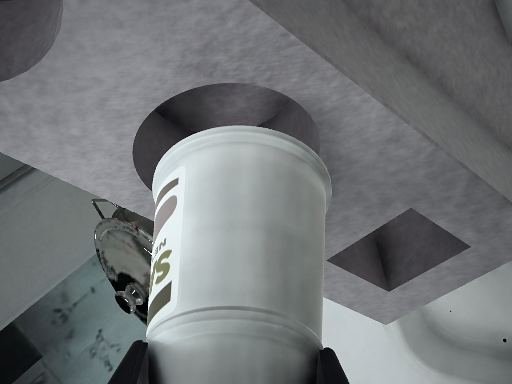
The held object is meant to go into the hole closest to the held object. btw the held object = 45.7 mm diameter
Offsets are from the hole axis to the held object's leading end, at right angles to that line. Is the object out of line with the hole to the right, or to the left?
right
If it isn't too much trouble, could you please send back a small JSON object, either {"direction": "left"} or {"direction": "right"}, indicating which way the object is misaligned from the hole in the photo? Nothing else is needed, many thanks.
{"direction": "right"}
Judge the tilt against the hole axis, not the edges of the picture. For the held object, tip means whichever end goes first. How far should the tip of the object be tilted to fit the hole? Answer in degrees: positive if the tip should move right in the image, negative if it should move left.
-6.1°
